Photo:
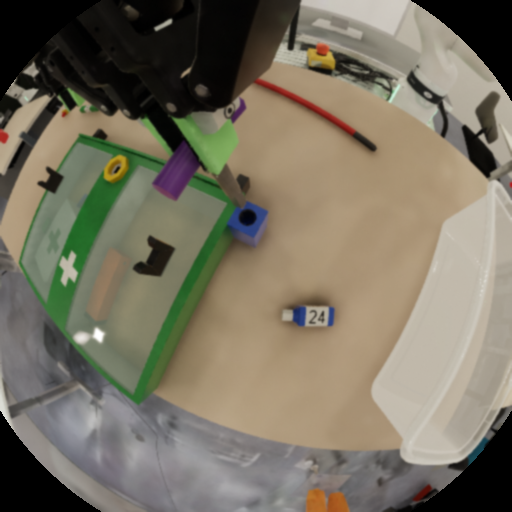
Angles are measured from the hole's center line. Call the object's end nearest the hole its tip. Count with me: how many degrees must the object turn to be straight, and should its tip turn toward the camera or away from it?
9 degrees, away from the camera.
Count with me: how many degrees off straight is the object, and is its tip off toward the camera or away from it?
9 degrees, toward the camera.
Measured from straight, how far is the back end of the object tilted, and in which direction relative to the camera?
9°, away from the camera
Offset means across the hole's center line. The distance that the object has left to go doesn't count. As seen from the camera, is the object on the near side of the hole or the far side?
far
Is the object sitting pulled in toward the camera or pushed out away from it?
Pushed out away from the camera, 5.2 mm.
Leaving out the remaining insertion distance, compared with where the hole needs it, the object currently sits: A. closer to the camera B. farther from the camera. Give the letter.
B
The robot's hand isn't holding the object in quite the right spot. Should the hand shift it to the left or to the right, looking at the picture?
It should shift it to the right.
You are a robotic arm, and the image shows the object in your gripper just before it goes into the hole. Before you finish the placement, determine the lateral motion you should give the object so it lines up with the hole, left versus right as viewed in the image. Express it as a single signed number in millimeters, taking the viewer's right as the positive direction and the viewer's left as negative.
+2.8 mm
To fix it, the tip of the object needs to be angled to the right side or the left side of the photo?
It needs to be angled to the left side.
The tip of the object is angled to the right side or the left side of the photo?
It is angled to the right side.
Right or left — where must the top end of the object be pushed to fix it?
It must be pushed to the right.
